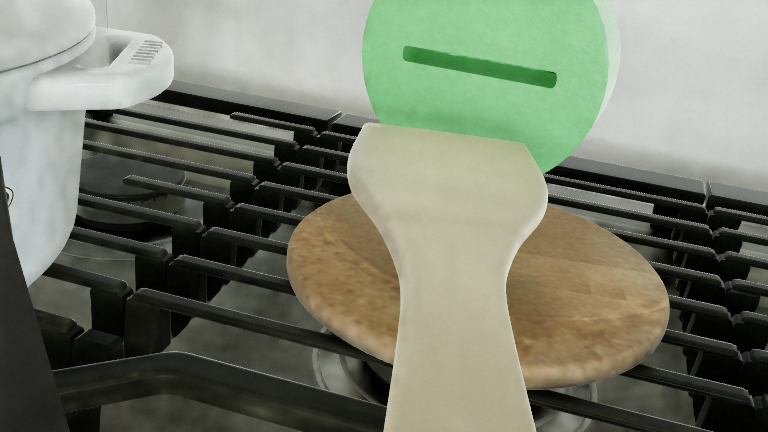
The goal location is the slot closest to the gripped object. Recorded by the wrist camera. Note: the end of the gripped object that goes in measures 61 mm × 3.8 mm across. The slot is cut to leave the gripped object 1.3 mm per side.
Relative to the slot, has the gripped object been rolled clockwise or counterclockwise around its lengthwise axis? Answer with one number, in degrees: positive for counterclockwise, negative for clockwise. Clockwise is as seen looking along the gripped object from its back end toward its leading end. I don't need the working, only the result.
-1
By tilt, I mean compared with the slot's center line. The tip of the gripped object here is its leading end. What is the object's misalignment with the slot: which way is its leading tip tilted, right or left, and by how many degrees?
Left, 20 degrees
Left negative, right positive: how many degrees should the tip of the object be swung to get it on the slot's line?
20°
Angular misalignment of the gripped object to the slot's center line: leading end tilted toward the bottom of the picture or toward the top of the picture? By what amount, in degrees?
2° down
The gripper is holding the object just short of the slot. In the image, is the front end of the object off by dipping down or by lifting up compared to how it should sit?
down
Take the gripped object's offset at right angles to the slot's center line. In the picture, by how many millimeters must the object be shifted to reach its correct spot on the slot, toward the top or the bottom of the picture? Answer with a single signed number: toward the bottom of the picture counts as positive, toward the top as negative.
-19.5 mm
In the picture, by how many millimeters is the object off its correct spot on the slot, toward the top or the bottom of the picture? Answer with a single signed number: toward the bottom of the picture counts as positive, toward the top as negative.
+19.5 mm
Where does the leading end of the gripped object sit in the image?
(444, 134)
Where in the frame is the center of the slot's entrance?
(477, 66)
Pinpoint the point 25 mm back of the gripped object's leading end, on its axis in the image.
(445, 153)
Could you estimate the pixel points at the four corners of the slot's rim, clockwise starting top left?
(403, 44), (558, 72), (555, 89), (401, 60)
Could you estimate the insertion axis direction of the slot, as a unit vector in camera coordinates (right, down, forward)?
[0.40, -0.35, 0.85]
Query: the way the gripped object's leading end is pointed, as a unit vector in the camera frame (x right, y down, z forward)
[0.06, -0.35, 0.94]
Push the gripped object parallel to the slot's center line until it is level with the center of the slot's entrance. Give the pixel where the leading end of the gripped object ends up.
(471, 114)
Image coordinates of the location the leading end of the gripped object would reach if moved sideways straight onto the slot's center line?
(449, 82)
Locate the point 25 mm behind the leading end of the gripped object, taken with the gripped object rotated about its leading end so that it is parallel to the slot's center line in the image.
(419, 153)
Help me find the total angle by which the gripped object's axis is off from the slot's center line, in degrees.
20
